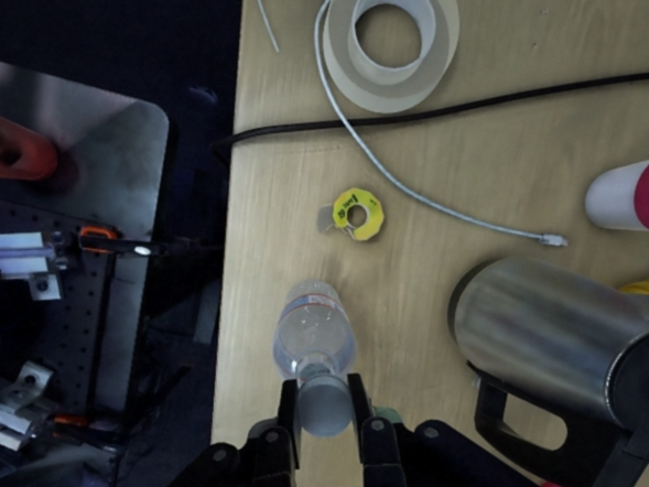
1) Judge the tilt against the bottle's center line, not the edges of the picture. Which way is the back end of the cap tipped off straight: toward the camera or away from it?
The back end is tipped toward the camera.
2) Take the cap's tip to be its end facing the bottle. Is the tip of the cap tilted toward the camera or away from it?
away
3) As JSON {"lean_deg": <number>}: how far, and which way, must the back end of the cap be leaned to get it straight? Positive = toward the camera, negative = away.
{"lean_deg": -5.7}
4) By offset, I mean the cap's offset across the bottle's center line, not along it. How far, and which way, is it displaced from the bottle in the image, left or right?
4.1 mm right
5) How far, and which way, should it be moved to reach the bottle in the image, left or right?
4.1 mm left
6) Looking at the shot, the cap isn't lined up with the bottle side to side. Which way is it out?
Right
